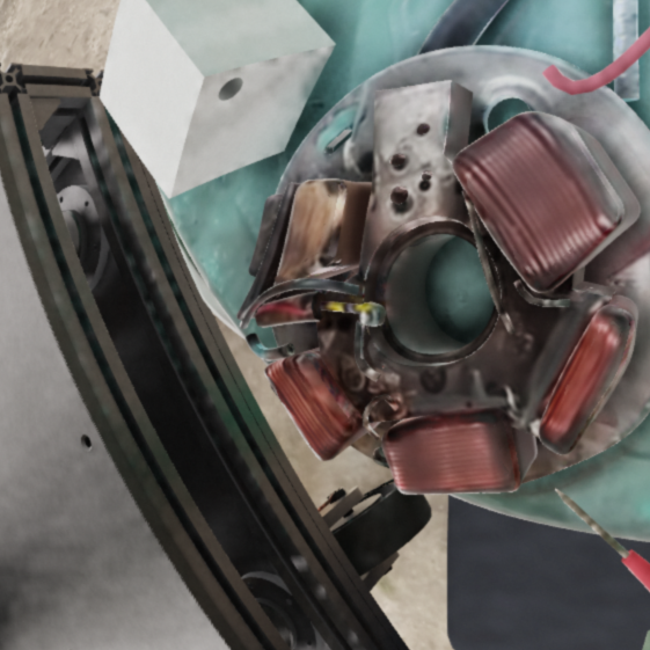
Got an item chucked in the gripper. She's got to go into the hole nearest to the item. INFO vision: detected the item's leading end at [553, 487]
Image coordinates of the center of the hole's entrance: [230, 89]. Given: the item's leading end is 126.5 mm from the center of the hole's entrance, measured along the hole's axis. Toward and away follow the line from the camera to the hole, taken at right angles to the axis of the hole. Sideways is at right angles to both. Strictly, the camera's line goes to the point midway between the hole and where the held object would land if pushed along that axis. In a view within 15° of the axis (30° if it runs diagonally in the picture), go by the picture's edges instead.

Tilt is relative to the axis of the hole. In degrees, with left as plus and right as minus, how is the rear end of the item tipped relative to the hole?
-5°
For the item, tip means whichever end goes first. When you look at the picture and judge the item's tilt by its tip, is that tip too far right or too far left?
The tip is too far left.
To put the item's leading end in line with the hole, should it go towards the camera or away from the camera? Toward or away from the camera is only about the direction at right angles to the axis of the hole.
Towards
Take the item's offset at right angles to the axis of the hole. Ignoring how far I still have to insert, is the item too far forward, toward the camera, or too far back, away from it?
It's too far back.
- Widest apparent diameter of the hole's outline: 30 px
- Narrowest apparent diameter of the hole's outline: 15 px
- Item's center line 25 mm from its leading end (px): [630, 558]
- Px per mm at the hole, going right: 4.4
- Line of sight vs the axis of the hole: 54°
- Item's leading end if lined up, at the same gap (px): [565, 482]
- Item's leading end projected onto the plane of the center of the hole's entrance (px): [231, 107]
